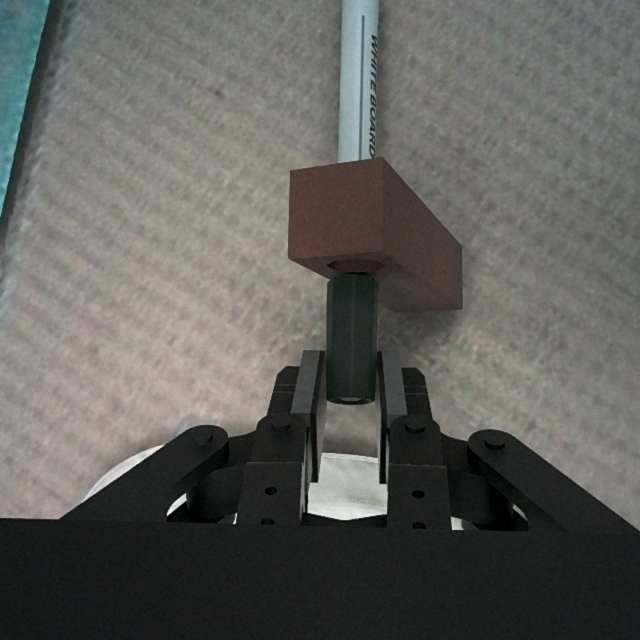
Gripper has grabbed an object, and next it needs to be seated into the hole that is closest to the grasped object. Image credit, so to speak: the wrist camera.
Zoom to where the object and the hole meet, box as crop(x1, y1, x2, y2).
crop(270, 250, 470, 450)
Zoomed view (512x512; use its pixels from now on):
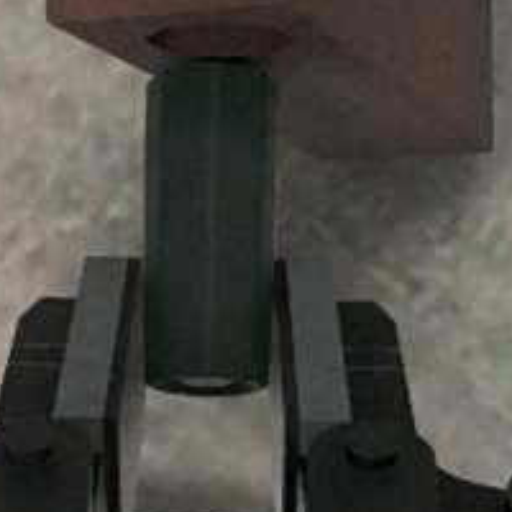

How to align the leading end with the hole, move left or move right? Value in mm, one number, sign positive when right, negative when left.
0.9

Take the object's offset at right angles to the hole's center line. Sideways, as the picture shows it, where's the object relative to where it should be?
Too far left

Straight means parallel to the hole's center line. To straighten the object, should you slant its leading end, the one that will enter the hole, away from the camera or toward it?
toward

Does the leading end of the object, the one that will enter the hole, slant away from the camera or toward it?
away
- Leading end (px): (212, 84)
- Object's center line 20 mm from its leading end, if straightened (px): (210, 251)
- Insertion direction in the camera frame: [0.02, -0.99, 0.15]
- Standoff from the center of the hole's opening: 2.5 mm
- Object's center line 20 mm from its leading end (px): (209, 245)
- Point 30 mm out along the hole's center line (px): (217, 307)
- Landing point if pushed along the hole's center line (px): (212, 64)
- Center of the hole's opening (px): (220, 40)

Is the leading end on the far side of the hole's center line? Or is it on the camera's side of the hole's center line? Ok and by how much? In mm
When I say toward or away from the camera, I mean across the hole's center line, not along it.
12.7 mm to the far side
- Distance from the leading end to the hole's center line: 12.7 mm
